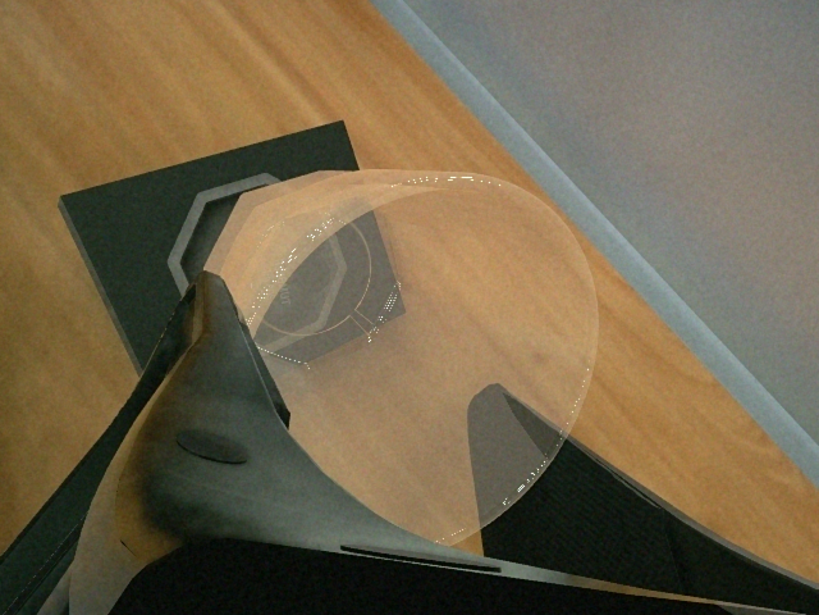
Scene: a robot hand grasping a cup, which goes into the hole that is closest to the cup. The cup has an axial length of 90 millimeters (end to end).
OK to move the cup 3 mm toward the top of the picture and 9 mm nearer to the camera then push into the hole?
No. That move goes the wrong way. Swing the cup's tail end 15° toward the top of the picture and 6° further from the camera, pivoting on its leading end. Shift the cup 3 mm toward the top of the picture and 9 mm further from the camera. Then push it straight in.
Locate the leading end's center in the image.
(308, 272)
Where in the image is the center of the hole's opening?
(265, 265)
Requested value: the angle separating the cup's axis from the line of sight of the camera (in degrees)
22
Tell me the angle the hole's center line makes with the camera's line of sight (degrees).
19
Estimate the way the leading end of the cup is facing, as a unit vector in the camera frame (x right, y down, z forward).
[-0.44, -0.31, 0.84]
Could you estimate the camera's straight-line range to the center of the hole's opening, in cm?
26.0 cm
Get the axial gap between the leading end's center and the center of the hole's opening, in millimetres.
71
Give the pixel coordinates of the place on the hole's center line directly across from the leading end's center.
(334, 263)
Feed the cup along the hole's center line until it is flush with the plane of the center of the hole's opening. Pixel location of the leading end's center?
(244, 272)
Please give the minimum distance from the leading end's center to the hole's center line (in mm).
10
